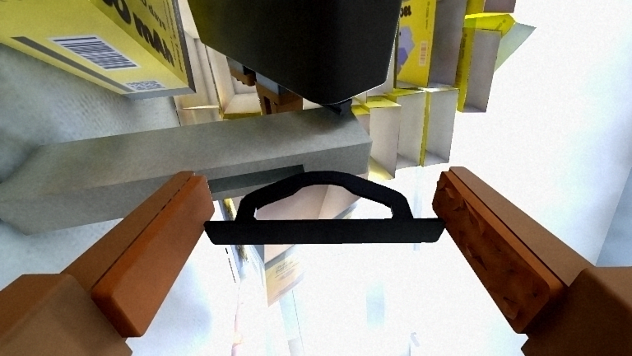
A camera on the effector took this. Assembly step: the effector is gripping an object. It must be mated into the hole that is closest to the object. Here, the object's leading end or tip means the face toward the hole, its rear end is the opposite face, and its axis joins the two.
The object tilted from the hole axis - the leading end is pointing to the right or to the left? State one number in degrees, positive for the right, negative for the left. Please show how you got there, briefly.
Leading end at [322, 172]
20 mm back along its center line: [323, 219]
If it were straight, that would be at [340, 218]
The difference has a component of 16.4 px to the left
At about 3.47 px/mm, that's 16.4 / 3.47 = 4.7 mm
Its rear end leans asin(4.7 / 20) = 14° that way, so its leading end points to the right
Answer: +14

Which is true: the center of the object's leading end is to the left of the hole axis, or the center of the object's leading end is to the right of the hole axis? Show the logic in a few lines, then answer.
Leading end at [322, 172], hole at [238, 181]
Gap along the axis ≈ 16.4 mm
Pushed straight in, it lands at [311, 145]
Its miss has a component of 78.8 px to the right
Scale that way ≈ 2.55 px/mm
Offset = 78.8 / 2.55 = 30.9 mm
Answer: right

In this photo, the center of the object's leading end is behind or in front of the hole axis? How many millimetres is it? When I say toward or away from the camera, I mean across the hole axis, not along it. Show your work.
Leading end at [322, 172], hole at [238, 181]
Gap along the axis ≈ 16.4 mm
Pushed straight in, it lands at [311, 145]
Its miss has a component of 24.6 px toward the viewer
Scale that way ≈ 1.96 px/mm
Offset = 24.6 / 1.96 = 12.6 mm
Answer: in front, 12.6 mm
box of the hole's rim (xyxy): [160, 163, 306, 200]
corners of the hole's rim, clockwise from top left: [160, 188], [305, 163], [306, 176], [168, 200]
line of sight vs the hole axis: 43°
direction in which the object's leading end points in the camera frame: [0.00, -0.68, 0.73]
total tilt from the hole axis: 14°
